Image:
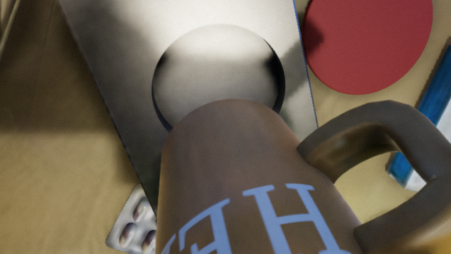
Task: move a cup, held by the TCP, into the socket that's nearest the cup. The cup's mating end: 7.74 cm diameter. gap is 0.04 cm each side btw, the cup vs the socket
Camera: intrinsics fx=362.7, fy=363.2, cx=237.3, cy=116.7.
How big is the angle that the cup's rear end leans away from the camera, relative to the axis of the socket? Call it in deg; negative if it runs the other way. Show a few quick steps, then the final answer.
If it were straight, the cup would be seen about 29° from end-on
It's seen about 40° from end-on
Its rear end leans 40 - 29 = 11° further from the camera, so its leading end points nearer to the camera
Answer: 11

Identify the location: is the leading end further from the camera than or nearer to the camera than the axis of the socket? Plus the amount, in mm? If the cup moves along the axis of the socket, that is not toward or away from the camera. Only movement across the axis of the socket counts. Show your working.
Leading end at (227, 152), socket at (220, 92)
Gap along the axis ≈ 12.9 mm
Pushed straight in, it lands at (224, 142)
Its miss has a component of 49.4 px further from the camera
Scale that way ≈ 1.53 px/mm
Offset = 49.4 / 1.53 = 32.3 mm
Answer: 32.3 mm further
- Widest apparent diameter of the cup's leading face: 127 px
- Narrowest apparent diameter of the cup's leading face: 99 px
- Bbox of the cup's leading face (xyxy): [162, 97, 287, 199]
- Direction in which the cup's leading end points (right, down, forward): [-0.21, -0.53, 0.82]
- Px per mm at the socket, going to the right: 1.7
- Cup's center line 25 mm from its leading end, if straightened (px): (233, 175)
